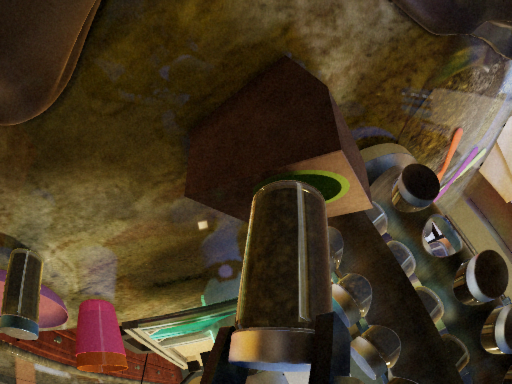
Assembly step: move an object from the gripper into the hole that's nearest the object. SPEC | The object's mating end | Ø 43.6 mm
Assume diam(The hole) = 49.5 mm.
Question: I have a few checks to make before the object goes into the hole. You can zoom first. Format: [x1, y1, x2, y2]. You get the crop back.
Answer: [160, 104, 440, 384]
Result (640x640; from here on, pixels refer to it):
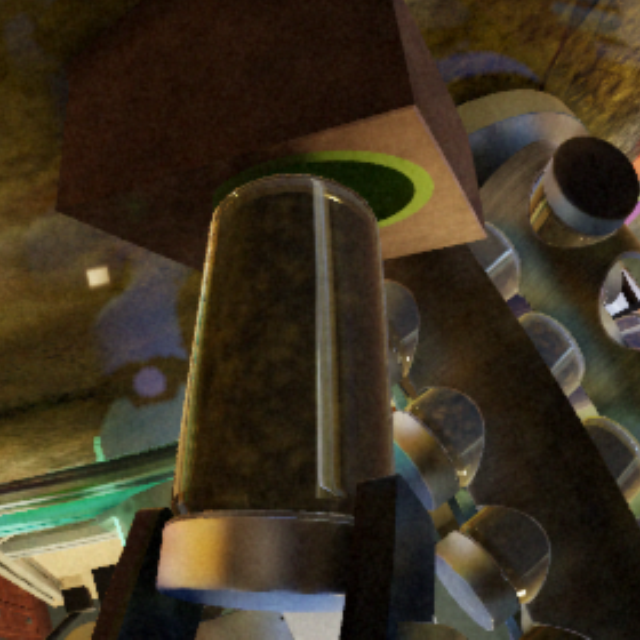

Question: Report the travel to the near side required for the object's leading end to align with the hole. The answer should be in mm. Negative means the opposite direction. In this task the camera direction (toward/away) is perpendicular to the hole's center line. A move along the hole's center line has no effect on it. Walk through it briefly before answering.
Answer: Leading end at (294, 228), hole at (323, 202)
Gap along the axis ≈ 7.4 mm
Pushed straight in, it lands at (292, 202)
Its miss has a component of 2.3 px to the near side
Scale that way ≈ 1.44 px/mm
Offset = 2.3 / 1.44 = 1.6 mm
=> -1.6

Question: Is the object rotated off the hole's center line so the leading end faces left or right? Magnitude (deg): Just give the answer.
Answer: 3° right

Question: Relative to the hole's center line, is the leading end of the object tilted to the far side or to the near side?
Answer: far side
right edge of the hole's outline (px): (414, 195)
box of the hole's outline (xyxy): [230, 160, 415, 233]
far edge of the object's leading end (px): (297, 276)
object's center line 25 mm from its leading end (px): (292, 309)
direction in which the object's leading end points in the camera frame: [0.10, -0.72, 0.68]
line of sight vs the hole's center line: 68°
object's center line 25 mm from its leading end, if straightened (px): (299, 323)
